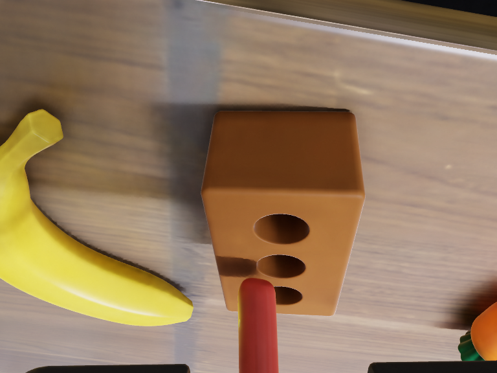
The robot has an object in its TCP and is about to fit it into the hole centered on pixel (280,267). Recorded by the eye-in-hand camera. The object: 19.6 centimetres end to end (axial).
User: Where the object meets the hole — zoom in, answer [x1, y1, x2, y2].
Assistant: [180, 213, 340, 373]
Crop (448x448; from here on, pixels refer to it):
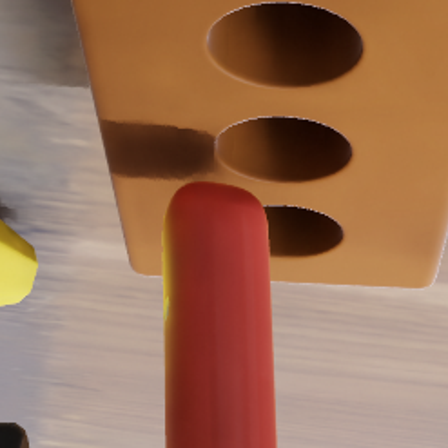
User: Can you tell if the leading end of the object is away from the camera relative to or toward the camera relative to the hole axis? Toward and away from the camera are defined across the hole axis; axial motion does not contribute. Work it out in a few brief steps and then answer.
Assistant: Leading end at (213, 191), hole at (282, 151)
Gap along the axis ≈ 6.1 mm
Pushed straight in, it lands at (216, 154)
Its miss has a component of 6.8 px away from the camera
Scale that way ≈ 3.29 px/mm
Offset = 6.8 / 3.29 = 2.1 mm
Final answer: away
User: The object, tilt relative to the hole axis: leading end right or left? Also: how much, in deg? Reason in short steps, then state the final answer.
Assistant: Leading end at (213, 191)
30 mm back along its center line: (202, 400)
If it were straight, that would be at (200, 401)
The difference has a component of 1.9 px right
At about 7.69 px/mm, that's 1.9 / 7.69 = 0.2 mm
Its back end leans asin(0.2 / 30) = 0° that way
Final answer: 0°
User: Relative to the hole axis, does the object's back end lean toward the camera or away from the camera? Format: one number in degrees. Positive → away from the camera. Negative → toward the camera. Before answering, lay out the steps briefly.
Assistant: If it were straight, the object would be seen about 63° from end-on
It's seen about 62° from end-on
Its back end leans 63 - 62 = 1° toward the camera, so its leading end points away from the camera
Final answer: -1
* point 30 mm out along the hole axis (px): (277, 354)
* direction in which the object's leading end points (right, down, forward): [0.06, -0.77, 0.64]
